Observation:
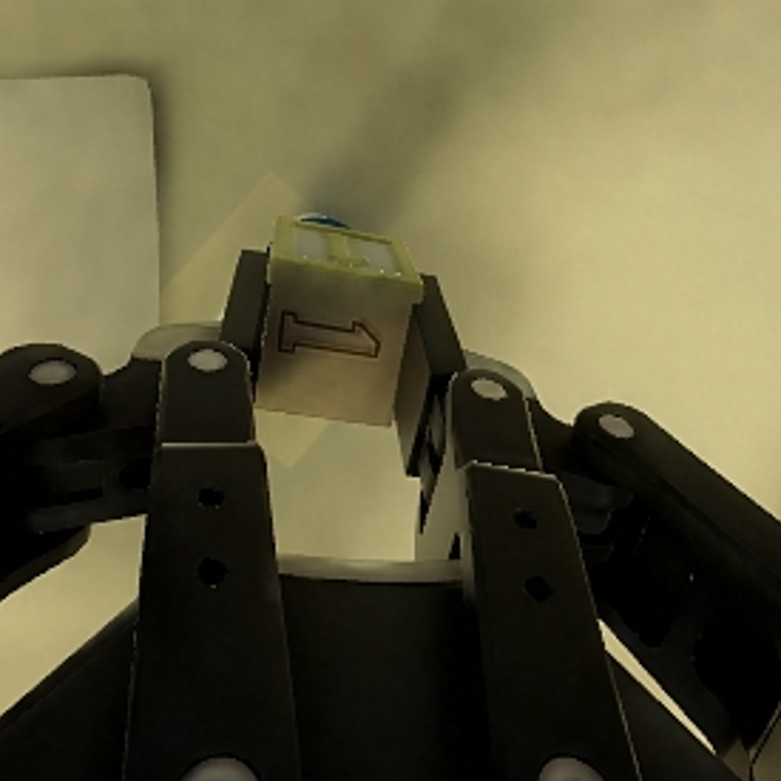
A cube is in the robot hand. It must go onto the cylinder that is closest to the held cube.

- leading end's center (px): (328, 290)
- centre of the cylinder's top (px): (316, 270)
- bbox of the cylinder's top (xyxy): [262, 217, 369, 323]
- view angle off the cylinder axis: 6 degrees
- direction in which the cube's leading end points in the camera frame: [-0.15, -0.24, 0.96]
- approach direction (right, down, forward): [-0.17, -0.02, 0.99]
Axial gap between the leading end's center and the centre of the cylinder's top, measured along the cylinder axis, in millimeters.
Can't tell exactly from nearly end-on: about 19 to 39 mm. A look from the side would help.
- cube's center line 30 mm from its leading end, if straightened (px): (336, 309)
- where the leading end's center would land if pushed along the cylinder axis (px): (323, 277)
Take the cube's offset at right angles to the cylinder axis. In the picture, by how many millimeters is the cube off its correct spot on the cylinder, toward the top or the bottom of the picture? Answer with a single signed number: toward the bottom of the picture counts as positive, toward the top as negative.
+2 mm
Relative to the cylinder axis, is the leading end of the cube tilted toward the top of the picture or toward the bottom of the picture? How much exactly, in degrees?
up, 13 degrees
